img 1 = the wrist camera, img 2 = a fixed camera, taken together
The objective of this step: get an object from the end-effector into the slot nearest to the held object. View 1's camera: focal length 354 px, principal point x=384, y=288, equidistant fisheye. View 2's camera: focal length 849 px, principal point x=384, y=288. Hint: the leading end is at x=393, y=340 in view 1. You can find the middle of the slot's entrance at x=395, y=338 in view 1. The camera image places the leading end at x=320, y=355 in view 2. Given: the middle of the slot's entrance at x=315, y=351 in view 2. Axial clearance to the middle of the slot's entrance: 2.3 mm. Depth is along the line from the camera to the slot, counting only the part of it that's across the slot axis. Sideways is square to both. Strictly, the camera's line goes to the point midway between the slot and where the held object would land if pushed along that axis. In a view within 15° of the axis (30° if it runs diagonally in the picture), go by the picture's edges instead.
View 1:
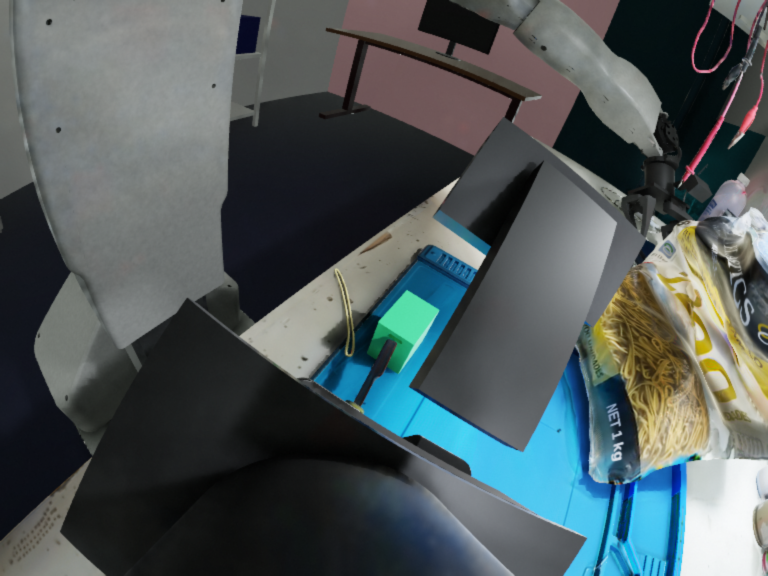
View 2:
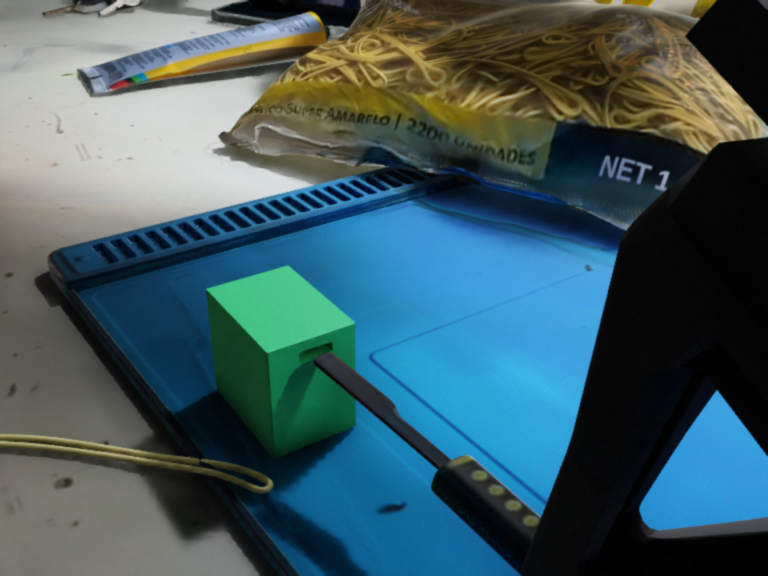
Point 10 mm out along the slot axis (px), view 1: x=386, y=349
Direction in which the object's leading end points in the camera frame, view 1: [0.43, -0.64, 0.63]
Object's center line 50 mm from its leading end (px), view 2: x=469, y=489
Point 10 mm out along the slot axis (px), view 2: x=337, y=372
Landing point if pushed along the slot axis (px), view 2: x=315, y=350
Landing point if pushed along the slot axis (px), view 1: x=395, y=338
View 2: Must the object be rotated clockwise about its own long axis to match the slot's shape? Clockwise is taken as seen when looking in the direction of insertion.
No
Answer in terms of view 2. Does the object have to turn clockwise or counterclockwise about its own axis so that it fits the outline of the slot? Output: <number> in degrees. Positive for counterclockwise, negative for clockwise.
+11
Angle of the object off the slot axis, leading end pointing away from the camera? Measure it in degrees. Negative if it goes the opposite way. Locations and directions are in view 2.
-10
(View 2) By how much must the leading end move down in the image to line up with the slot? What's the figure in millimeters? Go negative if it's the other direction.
+0.1
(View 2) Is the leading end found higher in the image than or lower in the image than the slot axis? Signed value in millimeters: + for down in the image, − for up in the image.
-0.1
